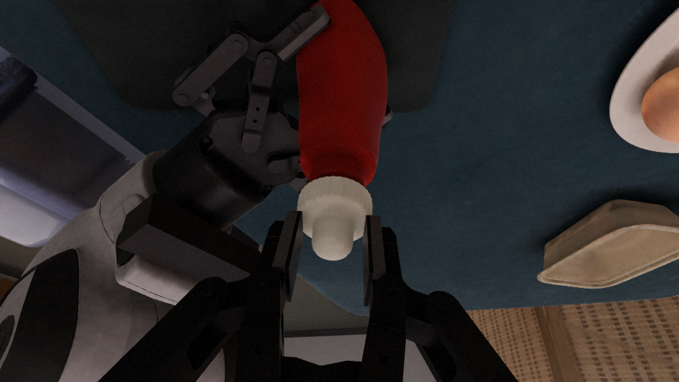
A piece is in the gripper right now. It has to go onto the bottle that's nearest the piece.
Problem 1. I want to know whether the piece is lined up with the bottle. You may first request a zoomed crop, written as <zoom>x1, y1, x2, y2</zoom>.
<zoom>260, 160, 400, 300</zoom>
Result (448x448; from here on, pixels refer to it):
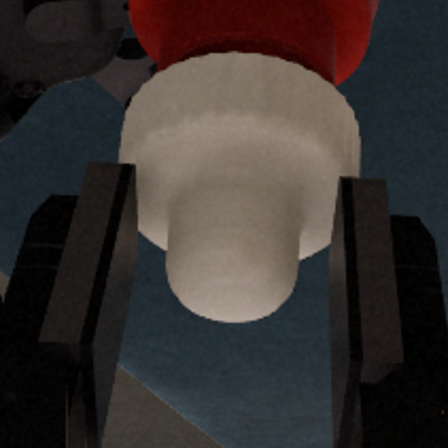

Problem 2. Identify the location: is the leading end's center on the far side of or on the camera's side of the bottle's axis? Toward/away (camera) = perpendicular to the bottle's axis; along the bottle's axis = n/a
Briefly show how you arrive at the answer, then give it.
Leading end at (241, 137), bottle at (244, 90)
Gap along the axis ≈ 8.0 mm
Pushed straight on, it lands at (244, 97)
Its miss has a component of 7.2 px away from the camera
Scale that way ≈ 3.48 px/mm
Offset = 7.2 / 3.48 = 2.1 mm
=> far side

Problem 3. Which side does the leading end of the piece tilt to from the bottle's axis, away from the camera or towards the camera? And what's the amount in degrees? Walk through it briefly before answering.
If it were straight, the piece would be seen about 57° from end-on
It's seen about 47° from end-on
Its back end leans 57 - 47 = 10° towards the camera, so its leading end points away from the camera
=> 10° away

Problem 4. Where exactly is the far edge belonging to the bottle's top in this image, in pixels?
(241, 140)

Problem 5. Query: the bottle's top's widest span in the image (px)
180

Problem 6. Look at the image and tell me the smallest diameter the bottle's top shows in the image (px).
105

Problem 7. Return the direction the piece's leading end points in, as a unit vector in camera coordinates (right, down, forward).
[0.04, -0.71, 0.70]

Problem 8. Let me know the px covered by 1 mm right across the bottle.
6.0

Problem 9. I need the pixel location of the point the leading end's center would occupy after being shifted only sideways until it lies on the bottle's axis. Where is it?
(242, 130)

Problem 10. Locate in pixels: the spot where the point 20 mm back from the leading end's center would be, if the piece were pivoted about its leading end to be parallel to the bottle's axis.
(233, 246)

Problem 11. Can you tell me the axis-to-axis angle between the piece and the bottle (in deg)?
9

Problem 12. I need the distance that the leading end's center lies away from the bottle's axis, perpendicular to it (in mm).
2.1
